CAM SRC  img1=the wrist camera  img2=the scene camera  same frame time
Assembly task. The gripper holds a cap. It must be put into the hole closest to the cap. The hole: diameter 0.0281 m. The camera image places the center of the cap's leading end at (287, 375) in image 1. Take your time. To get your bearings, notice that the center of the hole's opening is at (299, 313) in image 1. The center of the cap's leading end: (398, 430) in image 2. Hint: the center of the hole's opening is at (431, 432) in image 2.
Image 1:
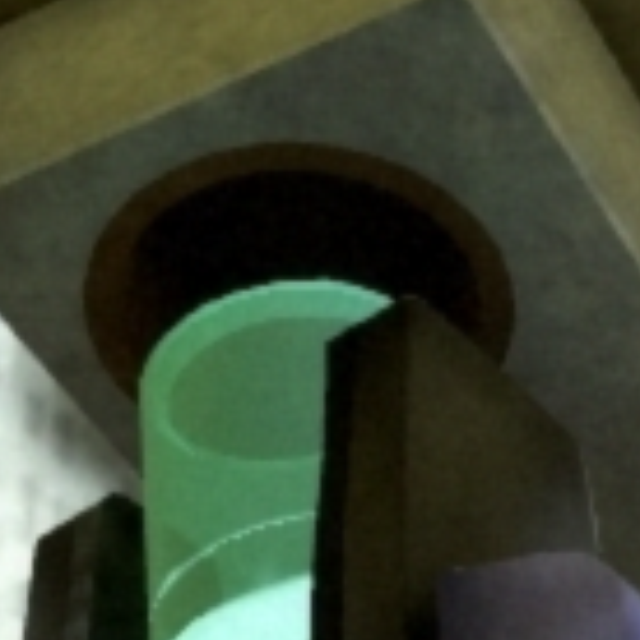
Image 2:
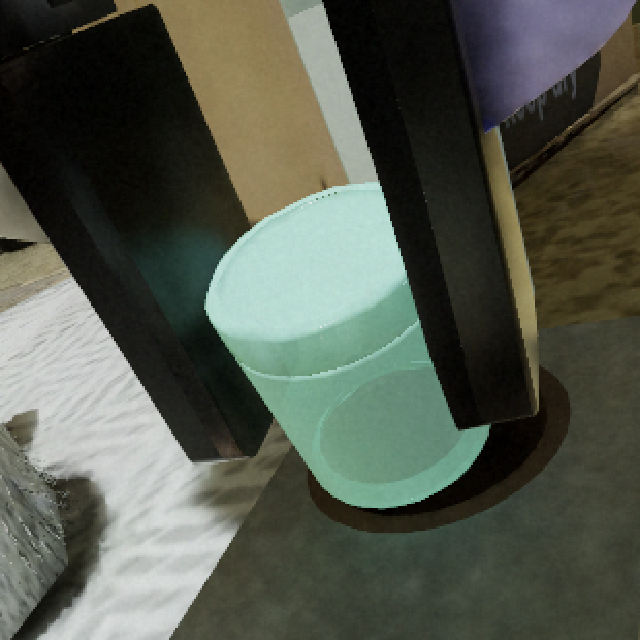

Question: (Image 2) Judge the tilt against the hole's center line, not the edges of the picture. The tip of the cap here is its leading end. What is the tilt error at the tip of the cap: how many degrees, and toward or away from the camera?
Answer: 12° away from the camera
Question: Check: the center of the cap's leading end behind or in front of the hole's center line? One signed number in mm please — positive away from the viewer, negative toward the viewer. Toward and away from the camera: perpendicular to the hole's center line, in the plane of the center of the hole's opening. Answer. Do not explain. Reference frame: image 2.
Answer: -1.2
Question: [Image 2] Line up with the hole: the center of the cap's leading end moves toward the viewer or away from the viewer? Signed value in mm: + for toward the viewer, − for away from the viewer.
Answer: -1.2
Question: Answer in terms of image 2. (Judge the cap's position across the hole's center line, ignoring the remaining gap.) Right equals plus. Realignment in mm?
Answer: 3.6 mm
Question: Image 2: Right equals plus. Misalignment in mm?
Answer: -3.6 mm
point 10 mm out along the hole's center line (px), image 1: (289, 406)
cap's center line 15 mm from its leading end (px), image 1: (307, 540)
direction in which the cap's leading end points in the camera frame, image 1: [-0.17, -0.62, 0.77]
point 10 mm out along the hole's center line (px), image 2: (405, 365)
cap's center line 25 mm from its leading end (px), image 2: (315, 257)
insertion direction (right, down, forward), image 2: [0.35, 0.74, 0.57]
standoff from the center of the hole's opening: 2.9 mm
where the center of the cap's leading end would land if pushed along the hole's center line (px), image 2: (406, 449)
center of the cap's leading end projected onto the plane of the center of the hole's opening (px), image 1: (290, 349)
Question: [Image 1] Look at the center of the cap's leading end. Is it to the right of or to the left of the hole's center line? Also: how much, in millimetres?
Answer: left, 0.4 mm
